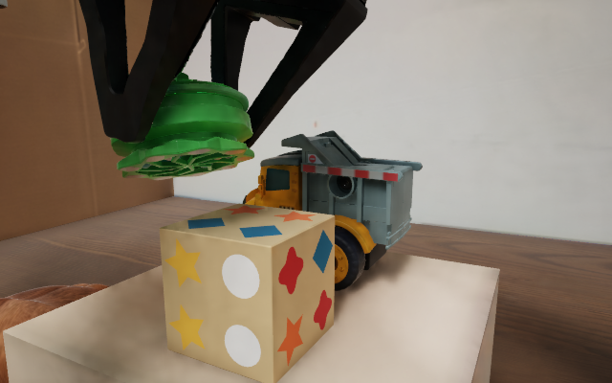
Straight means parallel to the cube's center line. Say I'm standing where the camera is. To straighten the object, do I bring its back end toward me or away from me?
Toward
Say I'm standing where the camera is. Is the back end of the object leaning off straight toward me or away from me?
Away
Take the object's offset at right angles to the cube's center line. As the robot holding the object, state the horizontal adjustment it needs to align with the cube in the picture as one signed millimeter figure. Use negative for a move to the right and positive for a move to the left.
-22.7 mm
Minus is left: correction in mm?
22.7 mm
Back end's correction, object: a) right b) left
a
